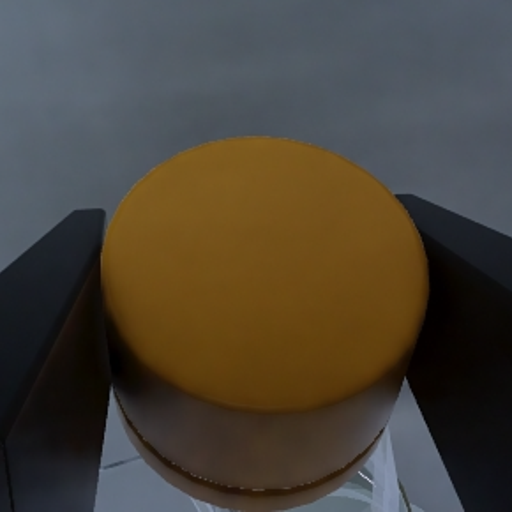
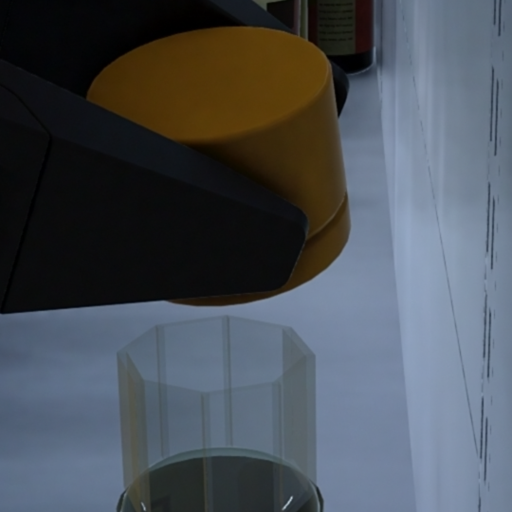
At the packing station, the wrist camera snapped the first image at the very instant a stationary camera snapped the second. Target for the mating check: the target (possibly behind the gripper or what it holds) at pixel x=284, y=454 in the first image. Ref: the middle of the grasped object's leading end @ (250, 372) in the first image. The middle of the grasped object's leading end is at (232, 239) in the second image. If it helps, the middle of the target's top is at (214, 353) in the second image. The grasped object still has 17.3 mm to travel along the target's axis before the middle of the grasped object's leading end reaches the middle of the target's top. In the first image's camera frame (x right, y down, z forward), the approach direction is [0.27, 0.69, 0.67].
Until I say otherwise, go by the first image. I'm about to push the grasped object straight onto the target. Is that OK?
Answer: Not yet. Swing the grasped object's rear end 12.1° left and 6.7° farther from the camera, pivoting on its leading end. Move the grasped object 3.0 mm closer to the camera. Then slide it straight on.
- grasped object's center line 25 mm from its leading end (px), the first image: (262, 258)
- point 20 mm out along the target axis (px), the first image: (257, 380)
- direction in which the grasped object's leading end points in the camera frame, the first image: [0.04, 0.67, 0.74]
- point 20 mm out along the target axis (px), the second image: (210, 222)
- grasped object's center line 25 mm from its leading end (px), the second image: (206, 81)
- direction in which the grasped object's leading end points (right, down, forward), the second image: [0.10, 0.84, 0.54]
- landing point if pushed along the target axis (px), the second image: (235, 352)
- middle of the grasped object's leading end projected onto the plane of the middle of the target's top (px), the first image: (273, 435)
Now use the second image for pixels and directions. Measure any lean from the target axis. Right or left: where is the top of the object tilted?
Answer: left
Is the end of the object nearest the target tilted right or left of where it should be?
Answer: right
